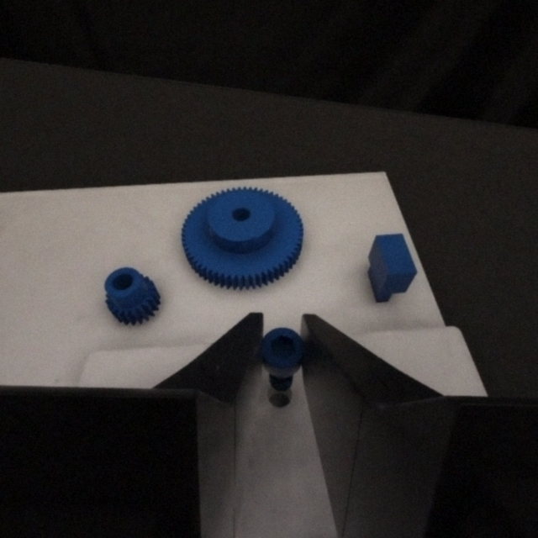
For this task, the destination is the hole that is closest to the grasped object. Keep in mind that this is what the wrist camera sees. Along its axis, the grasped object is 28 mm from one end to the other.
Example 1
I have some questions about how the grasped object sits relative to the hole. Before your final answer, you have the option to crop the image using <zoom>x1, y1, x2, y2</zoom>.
<zoom>230, 340, 330, 440</zoom>
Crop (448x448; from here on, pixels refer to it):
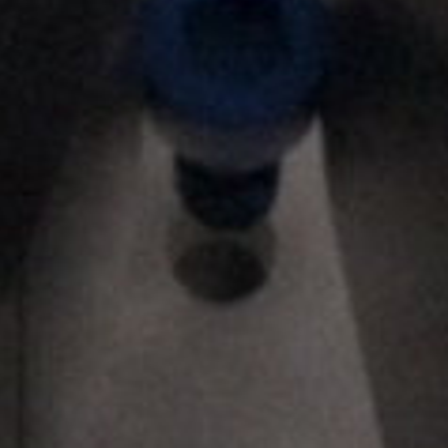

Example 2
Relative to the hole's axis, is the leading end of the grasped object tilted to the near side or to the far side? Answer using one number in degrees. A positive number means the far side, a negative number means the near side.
-1

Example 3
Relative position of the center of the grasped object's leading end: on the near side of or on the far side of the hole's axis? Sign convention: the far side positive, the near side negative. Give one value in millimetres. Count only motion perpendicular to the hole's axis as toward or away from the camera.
2.8

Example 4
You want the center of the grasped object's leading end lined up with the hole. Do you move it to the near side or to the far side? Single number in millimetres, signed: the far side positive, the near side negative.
-2.8
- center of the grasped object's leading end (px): (227, 180)
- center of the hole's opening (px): (220, 245)
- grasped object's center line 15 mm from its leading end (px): (230, 108)
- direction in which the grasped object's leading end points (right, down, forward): [0.01, 0.59, 0.81]
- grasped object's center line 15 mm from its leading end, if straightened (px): (230, 111)
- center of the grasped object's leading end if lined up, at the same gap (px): (222, 215)
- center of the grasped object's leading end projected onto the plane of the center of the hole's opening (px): (225, 211)
